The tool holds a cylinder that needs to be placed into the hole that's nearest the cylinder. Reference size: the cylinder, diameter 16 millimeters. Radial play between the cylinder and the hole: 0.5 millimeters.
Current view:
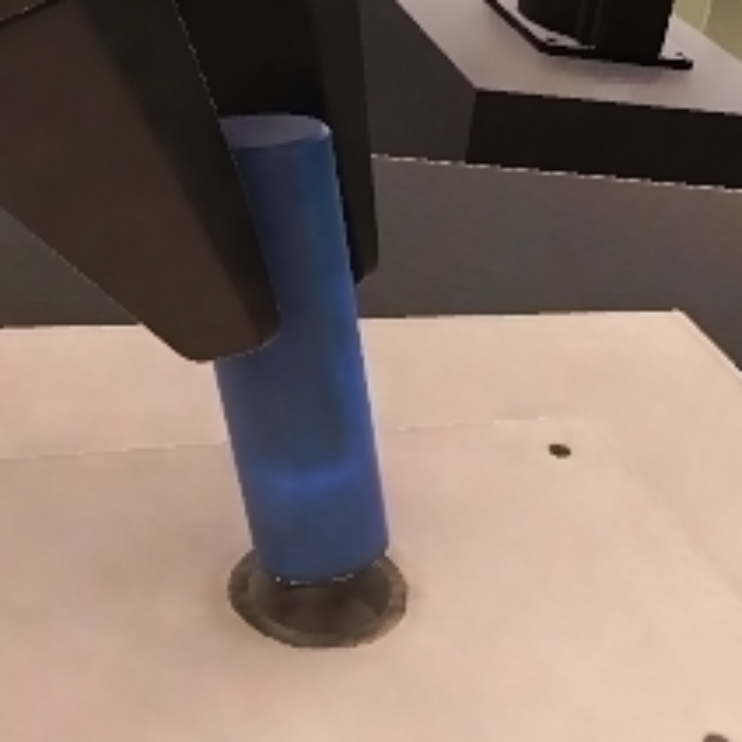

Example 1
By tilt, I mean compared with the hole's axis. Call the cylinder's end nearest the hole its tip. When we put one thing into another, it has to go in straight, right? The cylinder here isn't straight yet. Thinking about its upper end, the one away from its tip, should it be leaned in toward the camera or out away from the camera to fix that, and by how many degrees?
In toward the camera, 7 degrees.
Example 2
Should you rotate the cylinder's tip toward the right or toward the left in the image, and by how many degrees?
Toward the left, 14°
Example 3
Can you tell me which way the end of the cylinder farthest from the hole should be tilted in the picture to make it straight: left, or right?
Right
